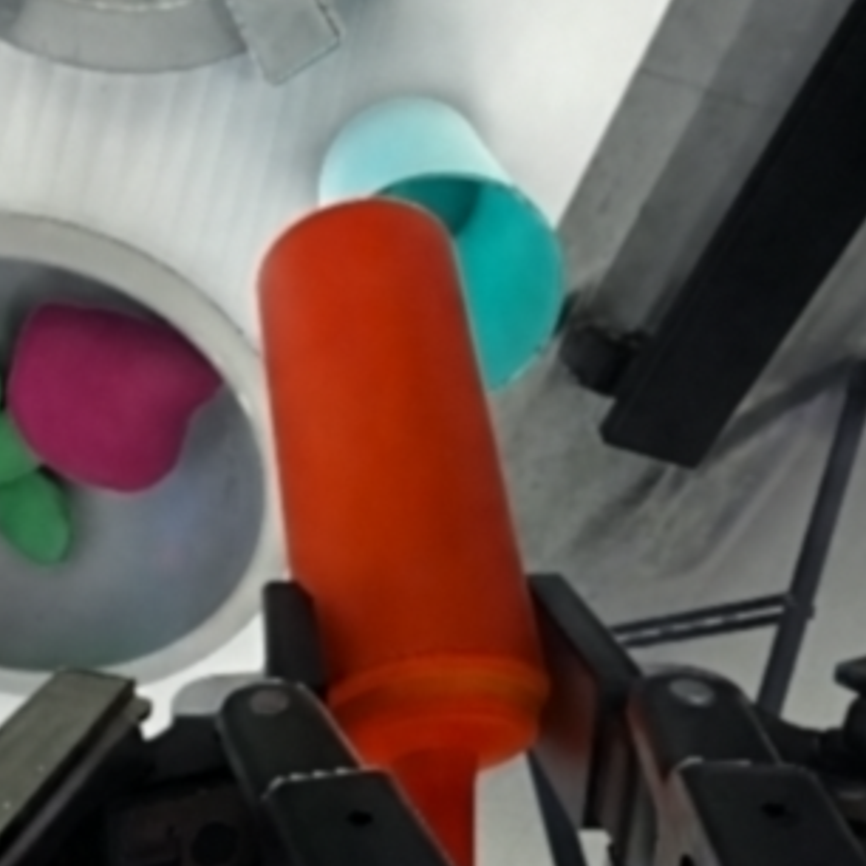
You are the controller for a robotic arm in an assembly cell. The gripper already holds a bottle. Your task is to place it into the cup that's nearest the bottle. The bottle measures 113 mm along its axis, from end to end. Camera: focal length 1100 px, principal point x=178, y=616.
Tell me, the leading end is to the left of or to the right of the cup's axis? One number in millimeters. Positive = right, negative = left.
-12.9

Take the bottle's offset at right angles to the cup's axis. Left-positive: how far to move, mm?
-12.9 mm

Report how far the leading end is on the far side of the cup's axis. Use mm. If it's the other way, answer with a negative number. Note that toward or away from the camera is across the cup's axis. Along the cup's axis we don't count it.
-13.5

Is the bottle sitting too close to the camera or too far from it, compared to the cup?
Too close

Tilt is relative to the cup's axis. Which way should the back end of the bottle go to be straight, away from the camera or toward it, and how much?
Toward the camera, 22 degrees.

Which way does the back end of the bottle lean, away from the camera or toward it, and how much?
Away from the camera, 22 degrees.

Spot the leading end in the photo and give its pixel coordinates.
x=354, y=273

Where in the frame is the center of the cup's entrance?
x=433, y=301

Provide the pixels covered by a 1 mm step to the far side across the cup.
4.9

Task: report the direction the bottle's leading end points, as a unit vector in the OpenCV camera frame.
[-0.04, -0.88, 0.48]

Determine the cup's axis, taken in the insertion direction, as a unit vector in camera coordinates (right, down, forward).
[0.07, -0.64, 0.77]

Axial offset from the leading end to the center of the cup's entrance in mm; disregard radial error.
9.6 mm

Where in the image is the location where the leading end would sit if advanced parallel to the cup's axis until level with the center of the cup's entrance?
x=351, y=253
